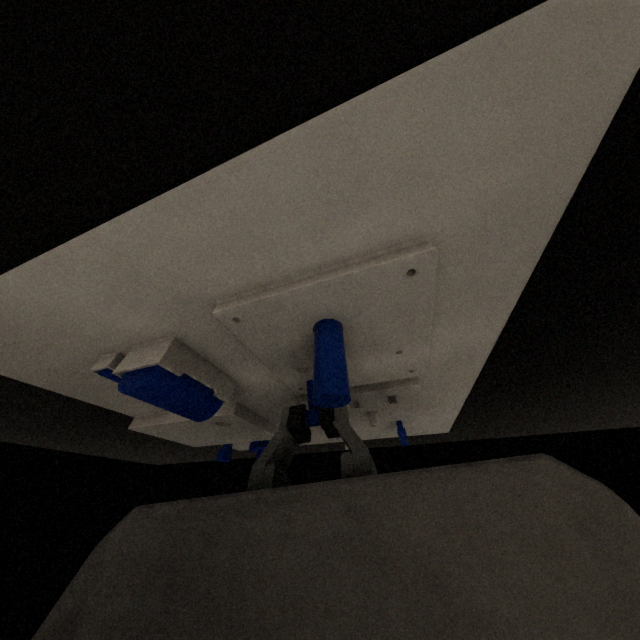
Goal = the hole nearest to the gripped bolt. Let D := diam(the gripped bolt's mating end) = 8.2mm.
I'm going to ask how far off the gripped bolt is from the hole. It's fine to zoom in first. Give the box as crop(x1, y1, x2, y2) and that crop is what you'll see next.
crop(260, 340, 360, 440)
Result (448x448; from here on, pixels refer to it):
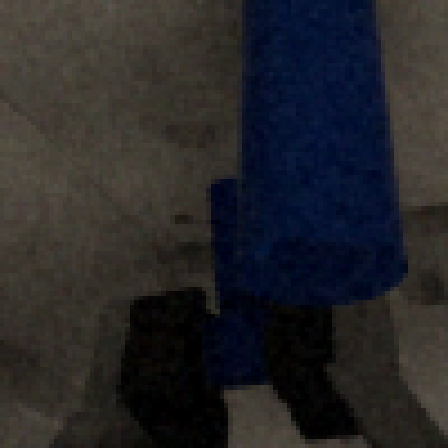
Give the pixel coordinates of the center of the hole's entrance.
[189, 135]
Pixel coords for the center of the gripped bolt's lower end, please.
[232, 186]
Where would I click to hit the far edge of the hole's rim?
[188, 149]
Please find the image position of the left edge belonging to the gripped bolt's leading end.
[207, 188]
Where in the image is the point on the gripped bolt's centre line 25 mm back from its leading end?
[248, 356]
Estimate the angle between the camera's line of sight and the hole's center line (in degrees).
61 deg
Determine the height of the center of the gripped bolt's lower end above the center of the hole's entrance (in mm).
7.9 mm
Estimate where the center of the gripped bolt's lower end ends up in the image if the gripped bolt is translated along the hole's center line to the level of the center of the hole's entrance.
[233, 142]
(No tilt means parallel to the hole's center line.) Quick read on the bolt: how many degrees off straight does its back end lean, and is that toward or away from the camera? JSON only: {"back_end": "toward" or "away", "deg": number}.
{"back_end": "away", "deg": 6}
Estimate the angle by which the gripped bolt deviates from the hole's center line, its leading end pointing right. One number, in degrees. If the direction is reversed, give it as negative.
-7
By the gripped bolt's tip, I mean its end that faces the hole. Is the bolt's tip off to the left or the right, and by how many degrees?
The left, 7°
